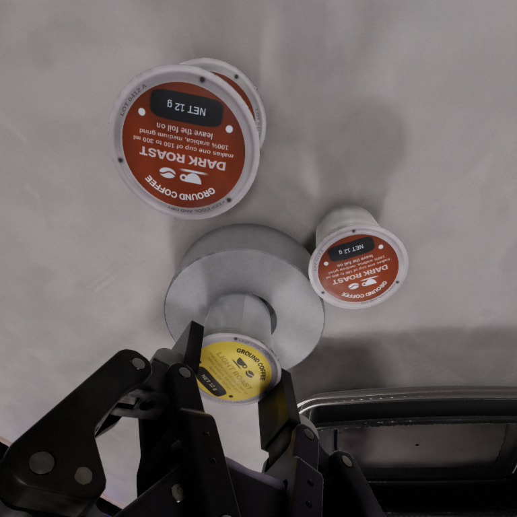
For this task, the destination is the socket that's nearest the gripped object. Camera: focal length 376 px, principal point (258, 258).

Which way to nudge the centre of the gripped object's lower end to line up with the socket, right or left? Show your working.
Leading end at (239, 316), socket at (243, 320)
Gap along the axis ≈ 0.6 mm
Pushed straight in, it lands at (239, 315)
Its miss has a component of 4.6 px left
Scale that way ≈ 1.64 px/mm
Offset = 4.6 / 1.64 = 2.8 mm
=> Right
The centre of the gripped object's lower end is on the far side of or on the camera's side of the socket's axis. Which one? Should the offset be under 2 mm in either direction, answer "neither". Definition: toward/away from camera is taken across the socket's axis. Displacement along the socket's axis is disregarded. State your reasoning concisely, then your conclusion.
Leading end at (239, 316), socket at (243, 320)
Gap along the axis ≈ 0.6 mm
Pushed straight in, it lands at (239, 315)
Its miss has a component of 3.9 px towards the camera
Scale that way ≈ 1.29 px/mm
Offset = 3.9 / 1.29 = 3.0 mm
=> Camera's side
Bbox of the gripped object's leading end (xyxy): [209, 291, 270, 339]
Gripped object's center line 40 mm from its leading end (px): (232, 365)
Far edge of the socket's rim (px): (239, 344)
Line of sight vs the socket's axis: 39°
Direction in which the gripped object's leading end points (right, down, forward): [0.05, -0.50, 0.87]
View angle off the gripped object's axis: 39°
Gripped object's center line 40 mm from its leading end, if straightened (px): (231, 365)
